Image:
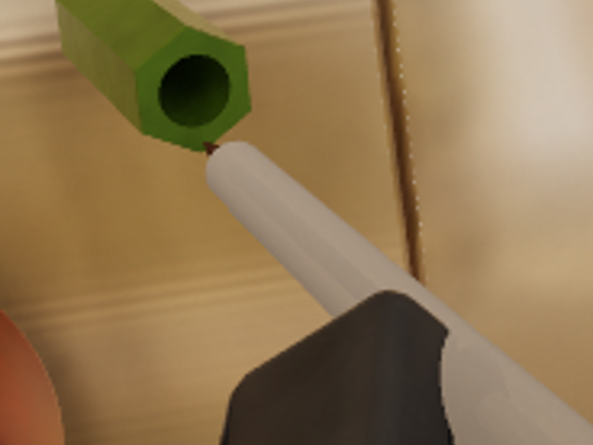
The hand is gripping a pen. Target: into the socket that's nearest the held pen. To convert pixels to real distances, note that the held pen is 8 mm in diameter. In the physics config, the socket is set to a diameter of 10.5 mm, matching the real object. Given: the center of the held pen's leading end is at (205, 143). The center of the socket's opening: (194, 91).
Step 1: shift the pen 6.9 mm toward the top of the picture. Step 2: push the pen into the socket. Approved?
Not yet. Tilt the pen's rear end 5 deg to the right and 6 deg toward the bottom of the picture, pivoting on its leading end. Then make that move, and push it straight in.
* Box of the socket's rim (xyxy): [158, 54, 230, 127]
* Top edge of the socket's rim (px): (194, 54)
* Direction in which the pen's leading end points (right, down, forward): [-0.29, -0.25, 0.92]
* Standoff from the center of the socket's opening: 2.6 mm
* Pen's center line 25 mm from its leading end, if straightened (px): (273, 206)
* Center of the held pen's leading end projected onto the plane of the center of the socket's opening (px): (199, 138)
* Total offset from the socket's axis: 6.9 mm
